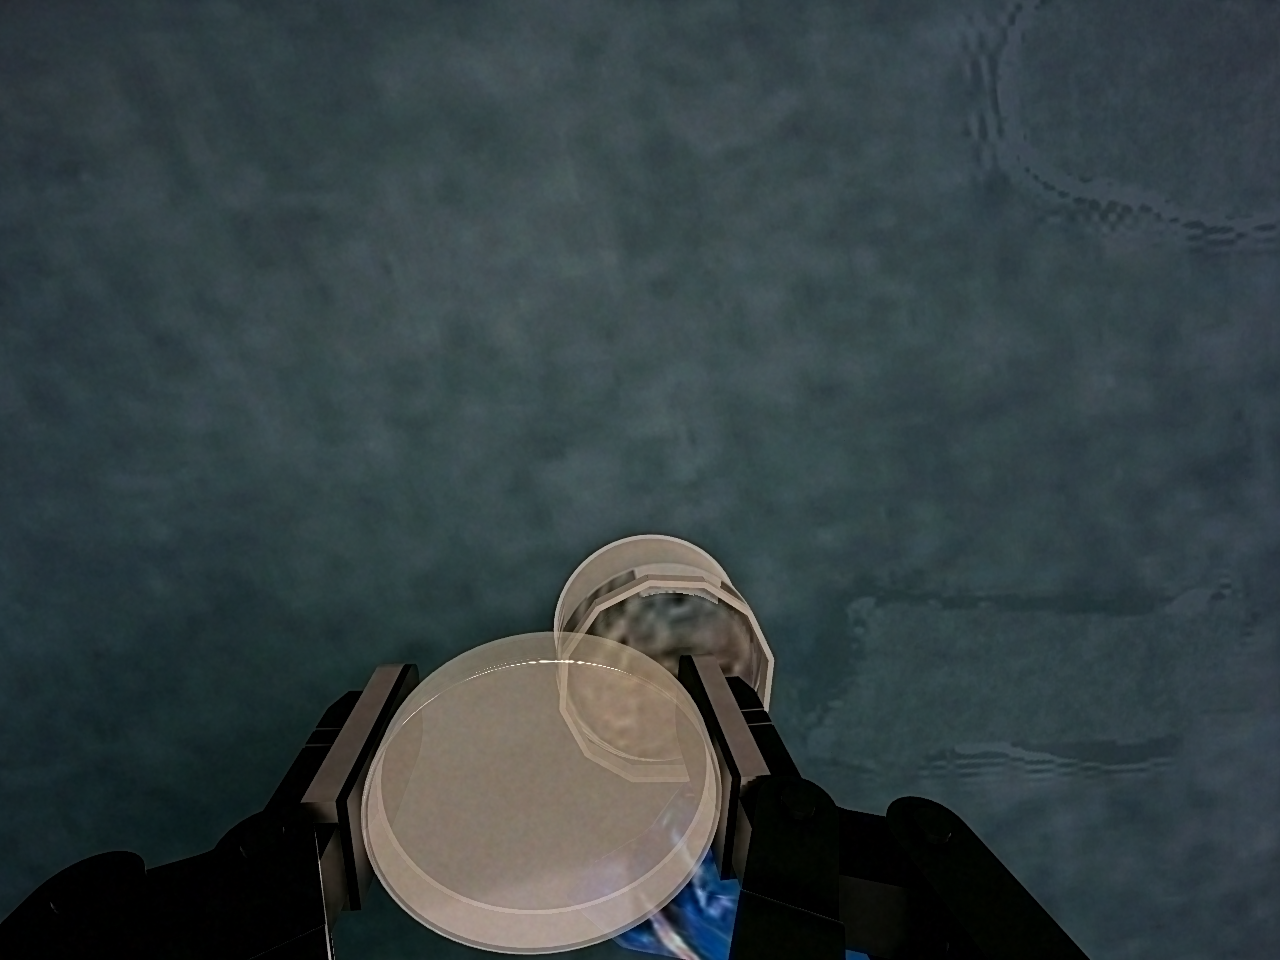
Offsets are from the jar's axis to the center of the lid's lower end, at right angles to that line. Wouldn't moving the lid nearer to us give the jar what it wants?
No
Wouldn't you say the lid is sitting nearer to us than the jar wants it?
Yes
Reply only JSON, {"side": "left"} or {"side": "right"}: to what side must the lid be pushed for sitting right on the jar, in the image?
{"side": "right"}
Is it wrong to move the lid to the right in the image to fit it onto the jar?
No
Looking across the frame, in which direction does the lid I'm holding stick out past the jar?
To the left.
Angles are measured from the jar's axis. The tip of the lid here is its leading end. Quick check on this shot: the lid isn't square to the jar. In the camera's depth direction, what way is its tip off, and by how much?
Toward the camera, 6°
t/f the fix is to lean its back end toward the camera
true
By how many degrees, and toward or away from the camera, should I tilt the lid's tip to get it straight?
6 degrees, away from the camera.
